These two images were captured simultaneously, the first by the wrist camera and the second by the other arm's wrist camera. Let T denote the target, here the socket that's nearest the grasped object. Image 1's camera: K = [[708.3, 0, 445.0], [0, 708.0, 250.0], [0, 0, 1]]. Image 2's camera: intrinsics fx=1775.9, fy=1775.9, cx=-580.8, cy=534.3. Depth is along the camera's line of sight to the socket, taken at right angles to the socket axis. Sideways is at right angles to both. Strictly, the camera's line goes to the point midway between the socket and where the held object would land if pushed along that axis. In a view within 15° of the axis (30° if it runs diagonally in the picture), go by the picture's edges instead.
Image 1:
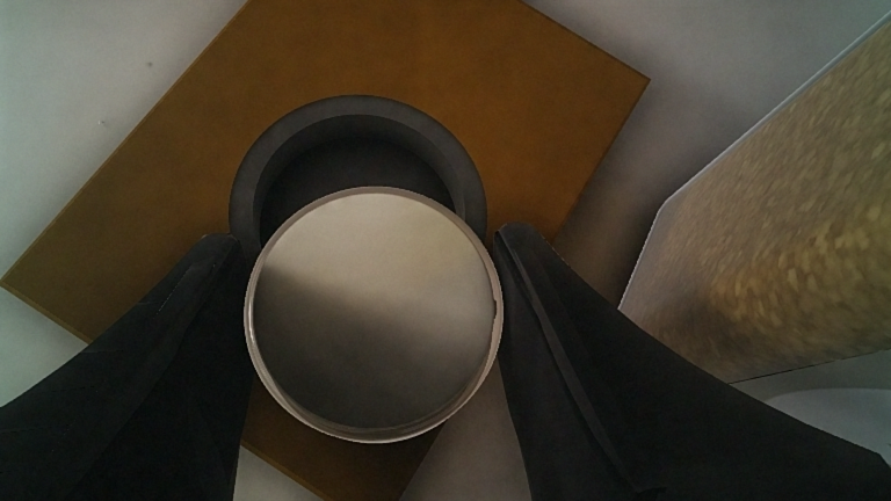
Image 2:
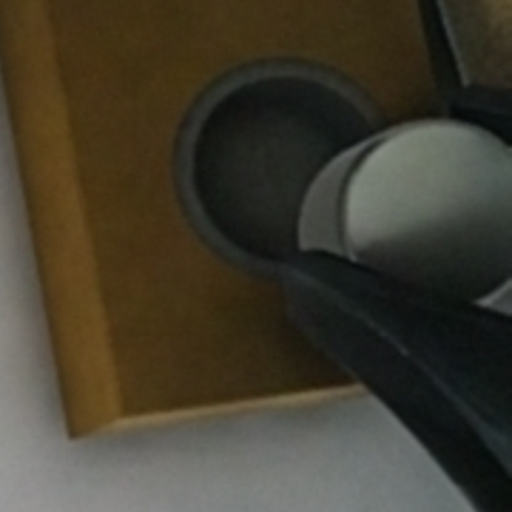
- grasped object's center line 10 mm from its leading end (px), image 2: [422, 223]

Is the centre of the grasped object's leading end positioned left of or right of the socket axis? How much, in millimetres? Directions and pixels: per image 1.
4.8 mm right
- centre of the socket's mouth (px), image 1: [361, 209]
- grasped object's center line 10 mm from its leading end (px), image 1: [376, 313]
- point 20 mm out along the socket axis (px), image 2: [338, 138]
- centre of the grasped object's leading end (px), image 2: [396, 233]
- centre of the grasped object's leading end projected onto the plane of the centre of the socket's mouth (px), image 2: [377, 242]
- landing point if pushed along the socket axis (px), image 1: [376, 331]
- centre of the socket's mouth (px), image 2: [288, 169]

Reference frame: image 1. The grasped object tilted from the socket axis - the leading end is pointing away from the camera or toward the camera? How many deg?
1.6° away

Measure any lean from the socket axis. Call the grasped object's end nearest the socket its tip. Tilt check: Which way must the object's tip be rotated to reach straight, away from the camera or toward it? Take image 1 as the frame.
The tip must be rotated 1.6° toward the camera.
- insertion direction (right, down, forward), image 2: [-0.01, 0.10, 0.99]
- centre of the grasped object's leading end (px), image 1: [378, 324]

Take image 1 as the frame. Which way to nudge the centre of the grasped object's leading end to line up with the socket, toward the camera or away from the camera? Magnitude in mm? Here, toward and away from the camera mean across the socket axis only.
23.1 mm away

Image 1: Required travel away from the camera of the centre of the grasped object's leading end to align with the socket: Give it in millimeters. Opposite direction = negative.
23.1

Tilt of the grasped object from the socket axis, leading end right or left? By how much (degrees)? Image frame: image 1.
3.6° right
